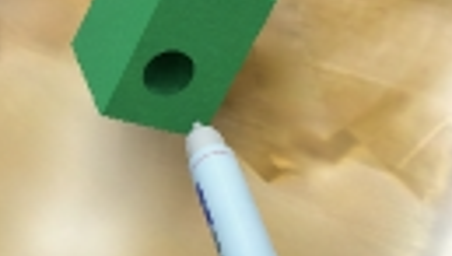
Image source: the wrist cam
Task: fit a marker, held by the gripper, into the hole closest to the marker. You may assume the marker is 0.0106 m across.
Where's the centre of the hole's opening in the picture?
(169, 73)
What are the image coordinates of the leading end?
(196, 122)
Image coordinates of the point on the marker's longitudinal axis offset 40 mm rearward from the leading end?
(242, 243)
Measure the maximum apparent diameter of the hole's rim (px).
53 px
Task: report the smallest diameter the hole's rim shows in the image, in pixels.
43 px
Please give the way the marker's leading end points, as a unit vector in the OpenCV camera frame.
[-0.39, -0.57, 0.72]
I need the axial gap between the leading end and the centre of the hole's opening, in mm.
21 mm
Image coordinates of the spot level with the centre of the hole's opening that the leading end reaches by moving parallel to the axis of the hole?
(171, 80)
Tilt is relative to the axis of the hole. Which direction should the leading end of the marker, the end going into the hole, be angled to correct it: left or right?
left
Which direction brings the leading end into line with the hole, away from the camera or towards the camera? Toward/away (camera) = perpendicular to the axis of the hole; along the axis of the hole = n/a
Towards
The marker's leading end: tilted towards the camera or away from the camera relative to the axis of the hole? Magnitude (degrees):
Towards, 2 degrees
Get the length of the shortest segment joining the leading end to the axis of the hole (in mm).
2 mm
